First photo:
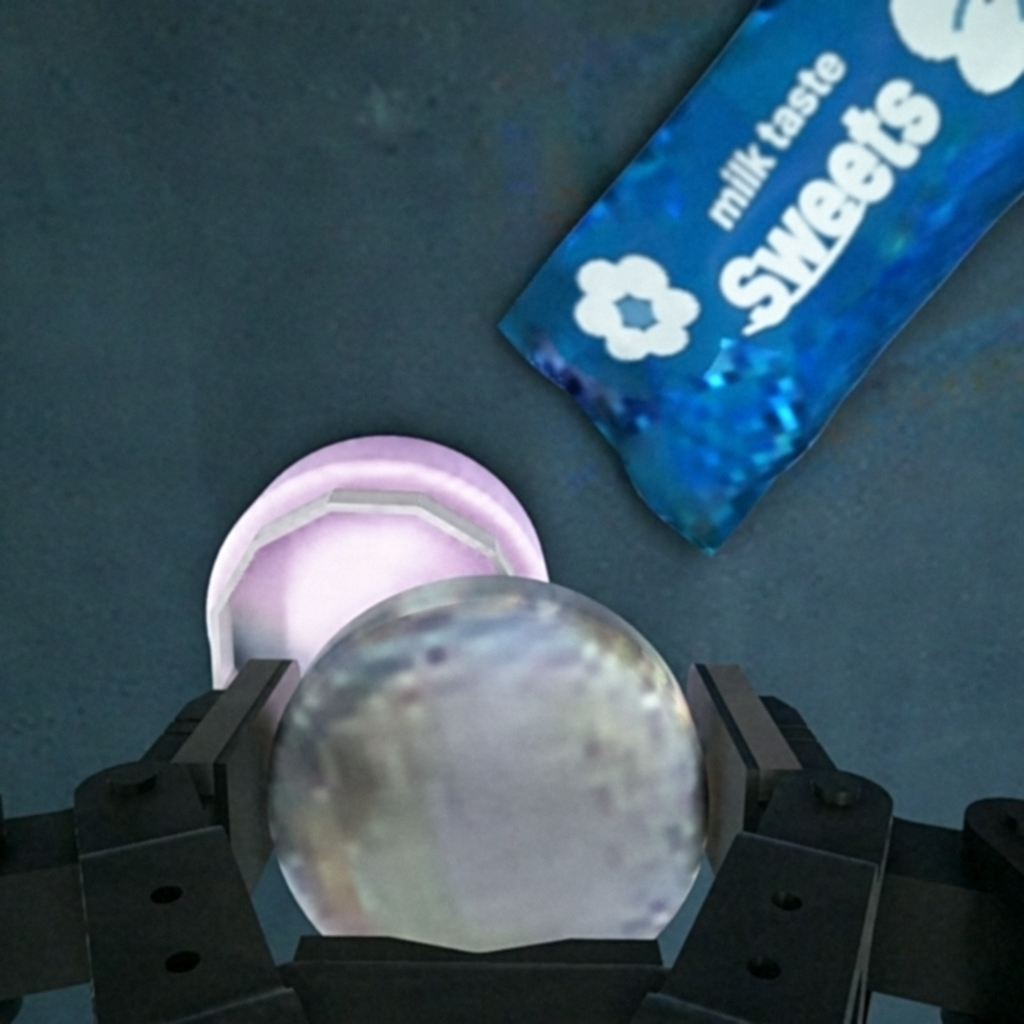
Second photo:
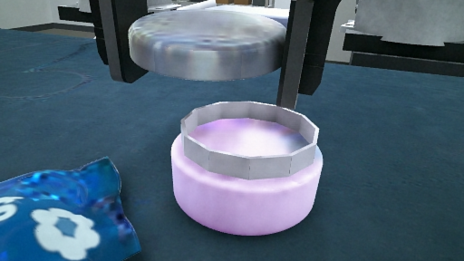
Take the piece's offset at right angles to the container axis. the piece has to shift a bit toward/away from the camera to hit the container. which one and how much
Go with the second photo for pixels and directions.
toward, 11 mm

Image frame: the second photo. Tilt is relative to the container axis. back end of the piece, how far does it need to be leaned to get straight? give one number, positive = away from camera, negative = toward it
+5.7°

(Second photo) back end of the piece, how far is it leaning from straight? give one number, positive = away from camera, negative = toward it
-5.7°

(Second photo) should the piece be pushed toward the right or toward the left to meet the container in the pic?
toward the right

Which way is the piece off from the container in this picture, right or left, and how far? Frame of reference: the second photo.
Left, 17 mm

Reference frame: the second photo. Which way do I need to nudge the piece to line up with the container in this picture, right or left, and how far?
Right, 17 mm
